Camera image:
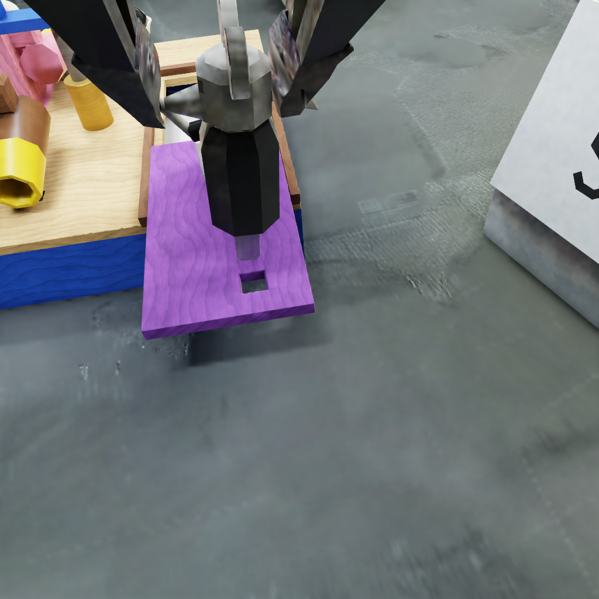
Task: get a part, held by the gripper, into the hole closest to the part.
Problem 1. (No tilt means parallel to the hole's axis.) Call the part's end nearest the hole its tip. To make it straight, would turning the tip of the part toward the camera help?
Yes
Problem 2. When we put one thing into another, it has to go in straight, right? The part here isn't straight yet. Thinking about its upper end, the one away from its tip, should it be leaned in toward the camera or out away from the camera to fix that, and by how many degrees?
Out away from the camera, 3 degrees.
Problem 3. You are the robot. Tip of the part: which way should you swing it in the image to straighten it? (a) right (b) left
a
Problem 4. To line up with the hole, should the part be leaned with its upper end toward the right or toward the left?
Its upper end should be leaned toward the left.
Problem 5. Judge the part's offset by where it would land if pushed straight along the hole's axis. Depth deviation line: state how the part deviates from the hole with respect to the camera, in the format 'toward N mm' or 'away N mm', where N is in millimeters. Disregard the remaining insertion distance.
away 5 mm
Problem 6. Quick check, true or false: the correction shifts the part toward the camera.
True
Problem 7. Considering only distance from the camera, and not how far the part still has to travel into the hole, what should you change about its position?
Move it closer to the camera
